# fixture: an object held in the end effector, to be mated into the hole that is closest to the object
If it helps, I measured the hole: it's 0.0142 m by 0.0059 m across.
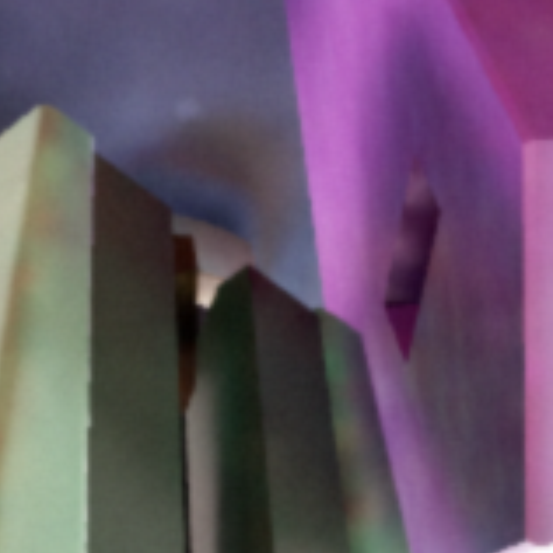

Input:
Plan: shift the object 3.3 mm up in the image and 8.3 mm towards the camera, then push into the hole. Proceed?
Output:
Not yet. Tilt the object's rear end 6° towards the camera, pivoting on its leading end. Twist it 4° clockwise, as seen from its rear end. Then make that move, and push it straight in.
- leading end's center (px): (193, 325)
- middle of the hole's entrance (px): (410, 260)
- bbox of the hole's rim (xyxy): [383, 152, 440, 366]
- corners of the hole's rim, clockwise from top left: (414, 152), (440, 211), (406, 366), (383, 305)
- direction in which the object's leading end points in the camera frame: [0.99, -0.03, 0.13]
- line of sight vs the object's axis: 85°
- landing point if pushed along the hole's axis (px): (378, 311)
